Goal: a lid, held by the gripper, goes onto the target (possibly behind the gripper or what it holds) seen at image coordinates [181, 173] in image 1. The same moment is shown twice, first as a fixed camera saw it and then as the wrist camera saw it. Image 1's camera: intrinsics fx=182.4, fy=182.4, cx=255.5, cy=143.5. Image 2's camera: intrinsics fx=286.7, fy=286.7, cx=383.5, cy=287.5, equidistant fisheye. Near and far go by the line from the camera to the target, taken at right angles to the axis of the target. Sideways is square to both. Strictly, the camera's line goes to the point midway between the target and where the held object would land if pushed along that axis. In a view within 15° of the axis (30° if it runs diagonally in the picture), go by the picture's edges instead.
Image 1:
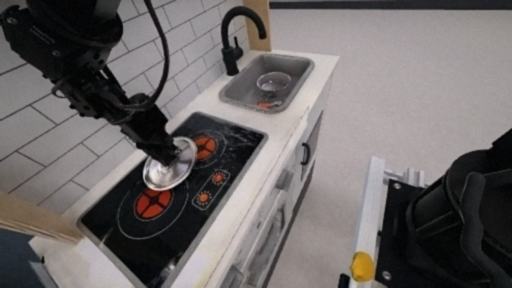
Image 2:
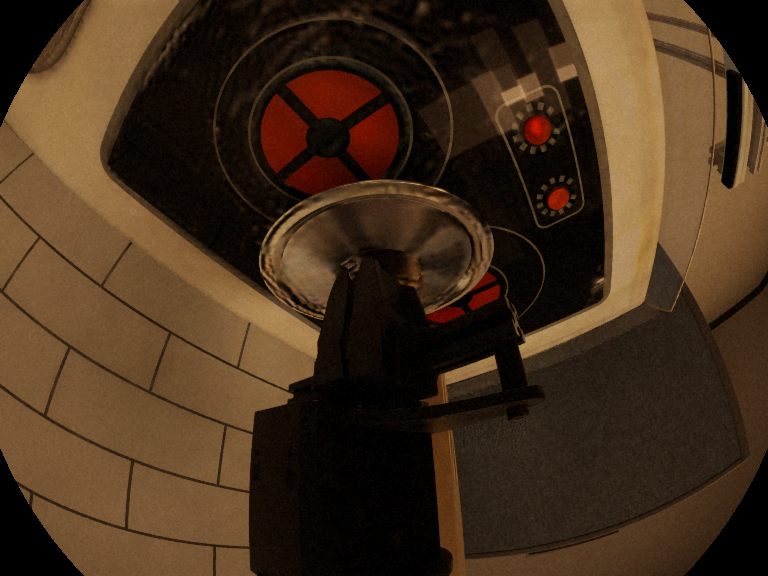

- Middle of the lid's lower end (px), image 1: x=171, y=162
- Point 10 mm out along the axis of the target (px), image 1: x=178, y=169
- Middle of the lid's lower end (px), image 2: x=378, y=270
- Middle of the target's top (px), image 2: x=419, y=233
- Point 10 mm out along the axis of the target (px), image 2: x=422, y=247
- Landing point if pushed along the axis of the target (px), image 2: x=377, y=247
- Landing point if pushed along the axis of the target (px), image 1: x=175, y=166
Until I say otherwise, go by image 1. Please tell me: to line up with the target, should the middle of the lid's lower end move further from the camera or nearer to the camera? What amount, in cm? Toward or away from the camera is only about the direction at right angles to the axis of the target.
2.06 cm nearer
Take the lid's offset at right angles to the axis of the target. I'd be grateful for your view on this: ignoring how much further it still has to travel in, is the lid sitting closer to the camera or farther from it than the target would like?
farther
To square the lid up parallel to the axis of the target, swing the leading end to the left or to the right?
Left
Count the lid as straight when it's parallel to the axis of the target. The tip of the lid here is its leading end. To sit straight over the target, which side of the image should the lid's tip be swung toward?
Left
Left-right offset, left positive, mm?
1.2 mm
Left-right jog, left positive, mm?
-1.2 mm
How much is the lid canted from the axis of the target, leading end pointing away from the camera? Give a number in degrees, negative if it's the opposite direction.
0.1
